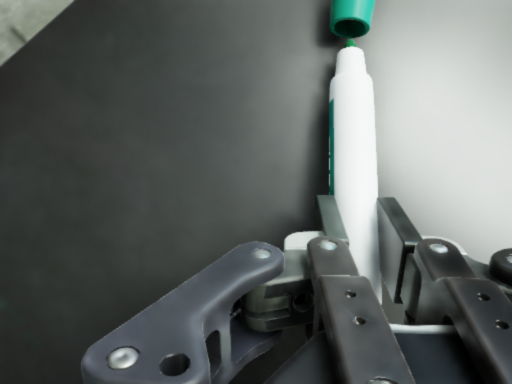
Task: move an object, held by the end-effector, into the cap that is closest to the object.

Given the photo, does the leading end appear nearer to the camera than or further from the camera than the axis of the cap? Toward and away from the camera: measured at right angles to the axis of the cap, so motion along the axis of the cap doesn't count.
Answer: further
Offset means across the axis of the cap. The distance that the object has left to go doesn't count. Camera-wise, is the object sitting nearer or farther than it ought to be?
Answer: farther
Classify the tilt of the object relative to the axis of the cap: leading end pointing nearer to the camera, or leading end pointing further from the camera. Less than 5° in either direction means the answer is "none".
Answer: further
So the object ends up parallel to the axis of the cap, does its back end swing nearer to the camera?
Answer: no
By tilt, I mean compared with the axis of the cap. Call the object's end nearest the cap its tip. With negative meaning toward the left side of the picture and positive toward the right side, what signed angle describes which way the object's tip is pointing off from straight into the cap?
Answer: -8°
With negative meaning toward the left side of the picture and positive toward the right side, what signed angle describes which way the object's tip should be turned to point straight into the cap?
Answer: +8°
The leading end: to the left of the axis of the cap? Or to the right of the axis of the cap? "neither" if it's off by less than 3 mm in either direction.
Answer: neither
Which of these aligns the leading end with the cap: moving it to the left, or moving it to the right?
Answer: left
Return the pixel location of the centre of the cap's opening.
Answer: (349, 28)
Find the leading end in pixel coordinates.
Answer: (349, 40)
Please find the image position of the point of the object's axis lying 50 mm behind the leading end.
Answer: (352, 145)
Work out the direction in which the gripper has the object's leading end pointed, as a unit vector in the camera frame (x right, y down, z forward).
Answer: [0.05, -0.94, 0.34]
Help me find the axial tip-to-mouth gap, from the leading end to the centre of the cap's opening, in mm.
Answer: 3 mm
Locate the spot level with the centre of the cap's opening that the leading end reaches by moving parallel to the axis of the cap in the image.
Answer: (350, 35)
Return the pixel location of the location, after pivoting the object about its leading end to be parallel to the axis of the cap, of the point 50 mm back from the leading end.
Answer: (333, 151)
